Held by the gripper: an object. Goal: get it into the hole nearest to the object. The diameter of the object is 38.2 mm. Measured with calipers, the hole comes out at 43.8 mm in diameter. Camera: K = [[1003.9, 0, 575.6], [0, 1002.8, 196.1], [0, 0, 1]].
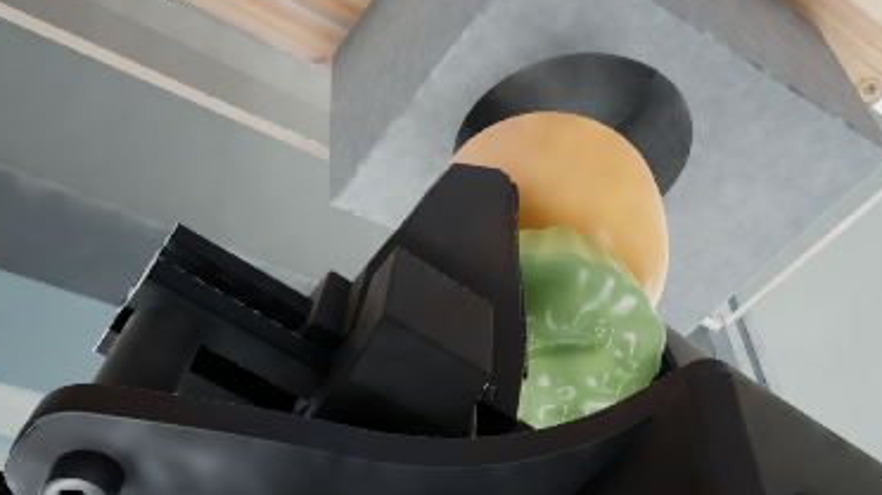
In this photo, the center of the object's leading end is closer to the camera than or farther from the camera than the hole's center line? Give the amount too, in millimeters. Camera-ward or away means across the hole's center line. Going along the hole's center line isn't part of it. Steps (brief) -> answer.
Leading end at (547, 211), hole at (575, 154)
Gap along the axis ≈ 14.3 mm
Pushed straight in, it lands at (535, 156)
Its miss has a component of 7.2 px closer to the camera
Scale that way ≈ 4.21 px/mm
Offset = 7.2 / 4.21 = 1.7 mm
Answer: 1.7 mm closer
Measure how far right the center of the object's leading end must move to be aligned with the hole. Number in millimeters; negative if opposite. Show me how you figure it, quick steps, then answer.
Leading end at (547, 211), hole at (575, 154)
Gap along the axis ≈ 14.3 mm
Pushed straight in, it lands at (535, 156)
Its miss has a component of 38.9 px left
Scale that way ≈ 5.59 px/mm
Offset = 38.9 / 5.59 = 7.0 mm
Answer: 7.0
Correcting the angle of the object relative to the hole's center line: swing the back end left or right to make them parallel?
Right
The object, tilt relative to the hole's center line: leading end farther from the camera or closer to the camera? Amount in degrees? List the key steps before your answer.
If it were straight, the object would be seen about 44° from end-on
It's seen about 29° from end-on
Its back end leans 44 - 29 = 15° closer to the camera, so its leading end points farther from the camera
Answer: 15° farther
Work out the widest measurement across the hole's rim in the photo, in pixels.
243
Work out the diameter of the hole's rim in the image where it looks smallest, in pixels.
182
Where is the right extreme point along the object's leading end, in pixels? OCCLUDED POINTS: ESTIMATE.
(657, 190)
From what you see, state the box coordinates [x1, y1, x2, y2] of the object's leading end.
[435, 109, 657, 303]
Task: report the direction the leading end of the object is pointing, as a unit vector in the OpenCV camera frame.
[-0.03, -0.48, 0.88]
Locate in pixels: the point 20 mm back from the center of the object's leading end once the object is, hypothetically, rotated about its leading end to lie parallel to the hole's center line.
(566, 300)
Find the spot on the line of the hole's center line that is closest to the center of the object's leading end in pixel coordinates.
(589, 208)
